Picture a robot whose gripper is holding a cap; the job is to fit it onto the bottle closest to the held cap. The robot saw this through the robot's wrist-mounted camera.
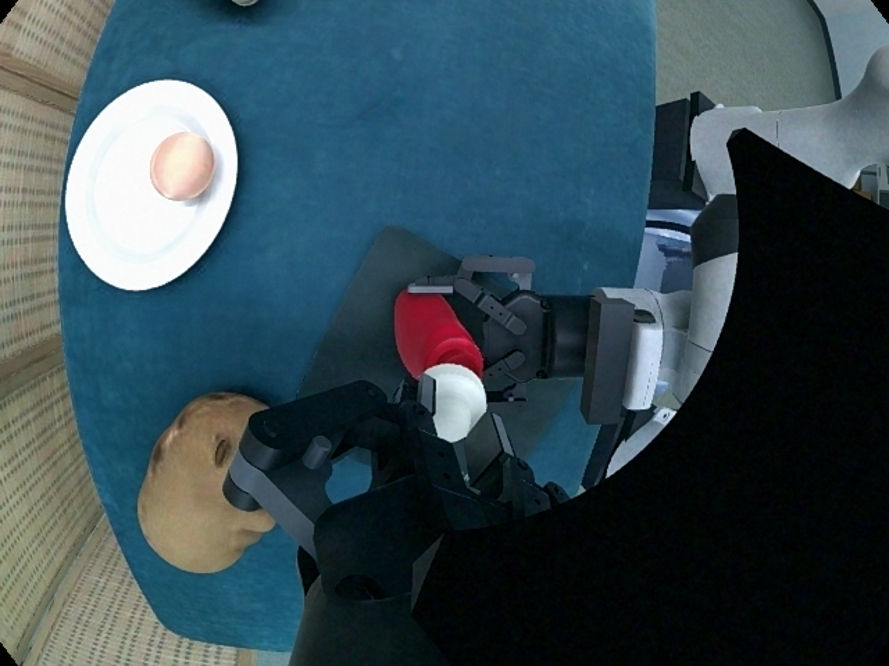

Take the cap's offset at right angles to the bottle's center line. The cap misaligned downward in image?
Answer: No
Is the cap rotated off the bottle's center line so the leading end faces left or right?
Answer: Right
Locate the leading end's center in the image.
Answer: [448, 397]
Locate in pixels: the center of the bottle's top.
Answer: [460, 376]
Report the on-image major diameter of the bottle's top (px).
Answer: 47 px
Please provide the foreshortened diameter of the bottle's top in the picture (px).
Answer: 41 px
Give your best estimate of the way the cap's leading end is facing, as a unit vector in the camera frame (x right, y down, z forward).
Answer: [-0.01, -0.28, 0.96]
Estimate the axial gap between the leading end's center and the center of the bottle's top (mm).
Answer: 41.0 mm
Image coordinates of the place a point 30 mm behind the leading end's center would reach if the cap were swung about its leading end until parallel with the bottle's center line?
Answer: [466, 424]
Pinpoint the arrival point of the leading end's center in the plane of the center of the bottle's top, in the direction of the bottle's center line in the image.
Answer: [429, 370]
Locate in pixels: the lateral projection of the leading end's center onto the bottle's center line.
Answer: [483, 403]
